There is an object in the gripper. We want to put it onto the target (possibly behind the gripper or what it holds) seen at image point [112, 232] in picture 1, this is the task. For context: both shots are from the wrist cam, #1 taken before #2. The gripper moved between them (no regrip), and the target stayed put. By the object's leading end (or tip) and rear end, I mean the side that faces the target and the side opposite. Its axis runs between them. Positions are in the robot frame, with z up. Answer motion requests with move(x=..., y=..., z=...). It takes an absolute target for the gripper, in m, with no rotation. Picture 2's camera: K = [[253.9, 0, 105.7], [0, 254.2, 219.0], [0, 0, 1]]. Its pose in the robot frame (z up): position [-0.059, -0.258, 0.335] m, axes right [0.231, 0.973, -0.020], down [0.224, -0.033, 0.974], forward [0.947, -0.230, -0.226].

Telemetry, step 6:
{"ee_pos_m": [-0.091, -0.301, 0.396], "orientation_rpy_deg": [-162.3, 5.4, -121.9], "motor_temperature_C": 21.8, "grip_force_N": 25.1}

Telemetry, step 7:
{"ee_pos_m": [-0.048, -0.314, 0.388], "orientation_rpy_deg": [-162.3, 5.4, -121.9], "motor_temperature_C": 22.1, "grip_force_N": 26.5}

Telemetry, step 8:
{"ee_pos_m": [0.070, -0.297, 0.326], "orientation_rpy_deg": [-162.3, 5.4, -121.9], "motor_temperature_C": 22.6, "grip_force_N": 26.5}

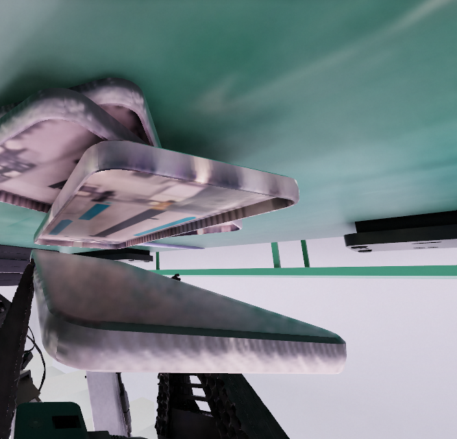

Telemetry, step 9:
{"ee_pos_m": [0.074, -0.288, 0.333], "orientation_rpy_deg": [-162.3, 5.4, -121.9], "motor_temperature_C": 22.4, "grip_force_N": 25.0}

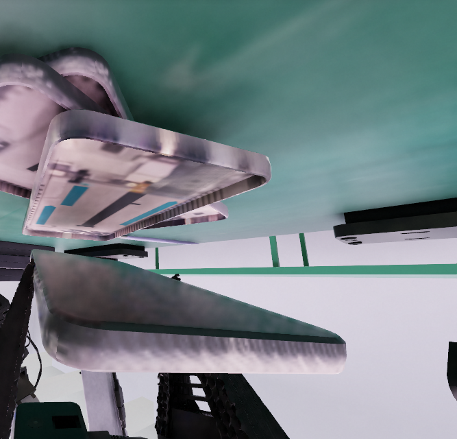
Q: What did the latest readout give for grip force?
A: 25.0 N
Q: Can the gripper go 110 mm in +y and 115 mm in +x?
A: move(x=0.189, y=-0.178, z=0.333)
